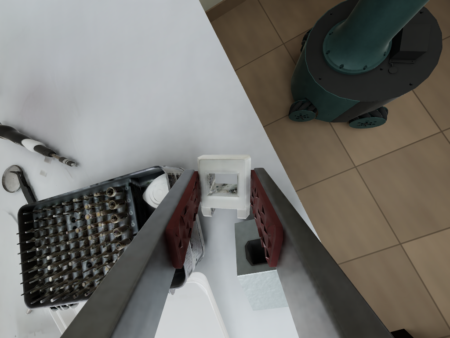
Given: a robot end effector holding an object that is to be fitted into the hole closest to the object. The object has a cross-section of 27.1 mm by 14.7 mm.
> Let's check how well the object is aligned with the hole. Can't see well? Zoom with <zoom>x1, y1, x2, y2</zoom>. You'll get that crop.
<zoom>160, 120, 340, 300</zoom>
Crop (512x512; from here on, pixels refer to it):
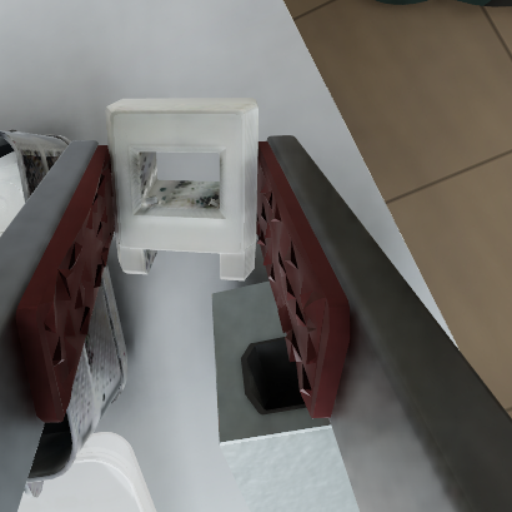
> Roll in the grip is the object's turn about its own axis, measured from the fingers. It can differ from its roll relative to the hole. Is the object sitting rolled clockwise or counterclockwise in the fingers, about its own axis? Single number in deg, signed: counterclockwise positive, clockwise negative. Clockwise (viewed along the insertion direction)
-9
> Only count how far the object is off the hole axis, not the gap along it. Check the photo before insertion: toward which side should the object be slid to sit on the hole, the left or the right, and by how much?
The right, 17.9 mm
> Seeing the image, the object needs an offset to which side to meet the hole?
The right
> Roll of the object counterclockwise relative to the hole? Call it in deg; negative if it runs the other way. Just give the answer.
-6
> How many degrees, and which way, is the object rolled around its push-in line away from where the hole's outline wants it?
6° clockwise.
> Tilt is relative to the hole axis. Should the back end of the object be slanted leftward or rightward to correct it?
It should be slanted leftward.
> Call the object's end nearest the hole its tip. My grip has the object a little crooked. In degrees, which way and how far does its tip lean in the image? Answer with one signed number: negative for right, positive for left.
17°
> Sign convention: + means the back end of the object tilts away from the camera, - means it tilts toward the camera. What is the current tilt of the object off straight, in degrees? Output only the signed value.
+8
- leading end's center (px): [186, 265]
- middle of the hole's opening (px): [308, 366]
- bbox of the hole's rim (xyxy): [247, 328, 376, 409]
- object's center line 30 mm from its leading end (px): [182, 119]
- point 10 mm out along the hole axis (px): [300, 337]
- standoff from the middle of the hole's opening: 37.5 mm
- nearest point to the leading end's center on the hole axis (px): [274, 243]
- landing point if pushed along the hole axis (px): [233, 382]
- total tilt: 18°
